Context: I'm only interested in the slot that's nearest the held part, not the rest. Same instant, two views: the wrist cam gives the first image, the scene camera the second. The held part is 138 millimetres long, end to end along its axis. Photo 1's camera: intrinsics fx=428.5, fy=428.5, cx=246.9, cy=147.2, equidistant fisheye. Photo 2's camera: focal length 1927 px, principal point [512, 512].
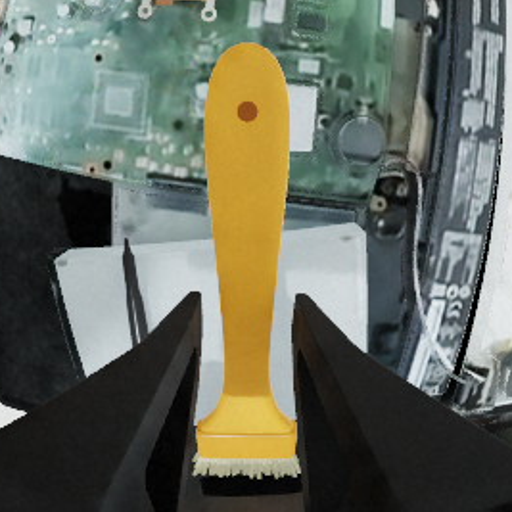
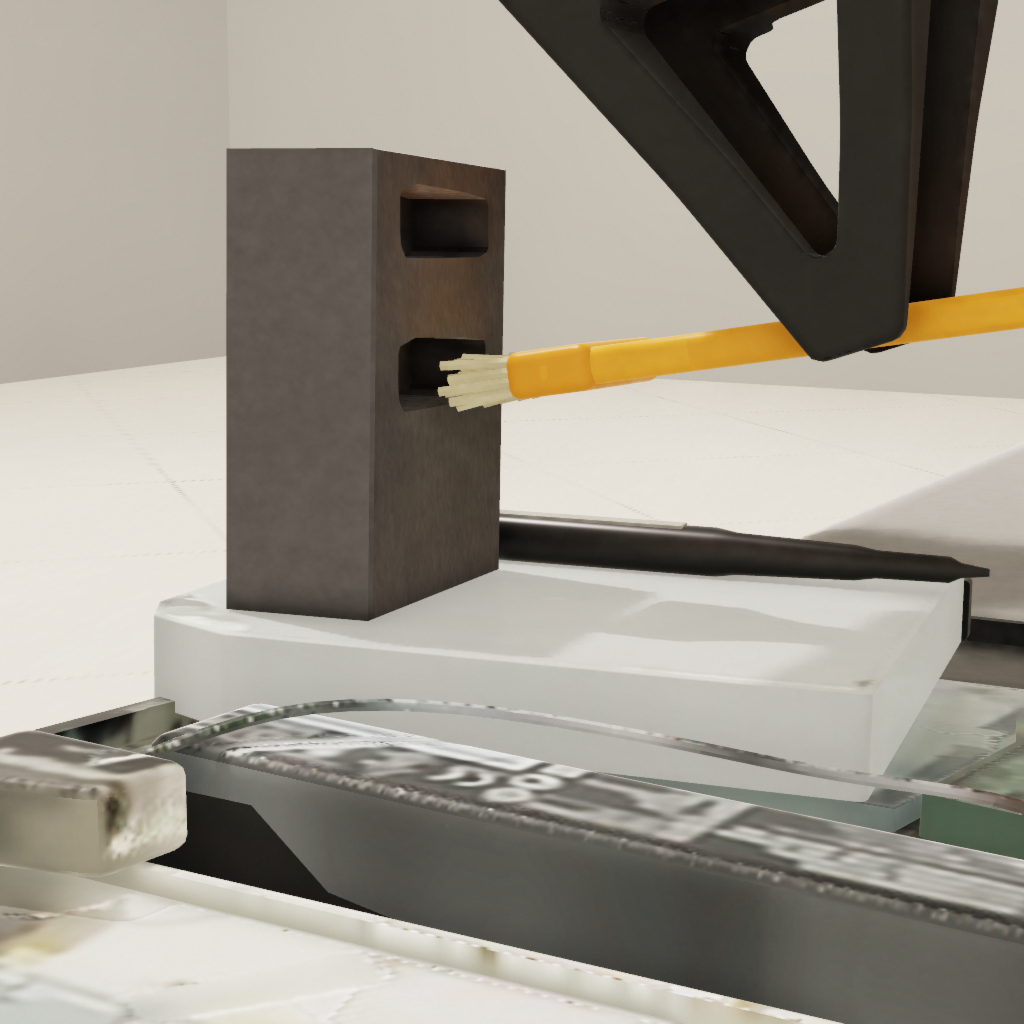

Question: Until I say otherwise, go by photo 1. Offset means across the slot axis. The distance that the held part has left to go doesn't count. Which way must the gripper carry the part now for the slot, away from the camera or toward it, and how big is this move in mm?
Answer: Toward the camera, 1.7 mm.

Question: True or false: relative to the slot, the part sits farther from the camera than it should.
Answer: True
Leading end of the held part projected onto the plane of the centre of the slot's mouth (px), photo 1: [248, 482]
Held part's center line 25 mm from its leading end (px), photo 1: [246, 427]
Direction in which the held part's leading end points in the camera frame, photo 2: [-0.89, 0.09, 0.44]
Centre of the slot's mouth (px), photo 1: [254, 484]
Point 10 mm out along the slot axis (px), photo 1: [252, 466]
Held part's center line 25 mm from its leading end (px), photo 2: [619, 361]
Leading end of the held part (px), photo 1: [246, 470]
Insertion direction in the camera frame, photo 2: [-0.94, -0.06, 0.33]
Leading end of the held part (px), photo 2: [485, 380]
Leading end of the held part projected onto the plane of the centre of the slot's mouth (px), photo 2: [449, 379]

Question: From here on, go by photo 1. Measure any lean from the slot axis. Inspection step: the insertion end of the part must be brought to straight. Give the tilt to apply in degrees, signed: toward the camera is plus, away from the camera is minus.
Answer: 10°
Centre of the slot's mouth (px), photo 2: [444, 370]

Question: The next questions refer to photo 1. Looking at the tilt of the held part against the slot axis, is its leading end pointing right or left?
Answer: Left

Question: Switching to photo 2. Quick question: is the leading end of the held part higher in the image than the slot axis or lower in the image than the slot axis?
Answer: Lower
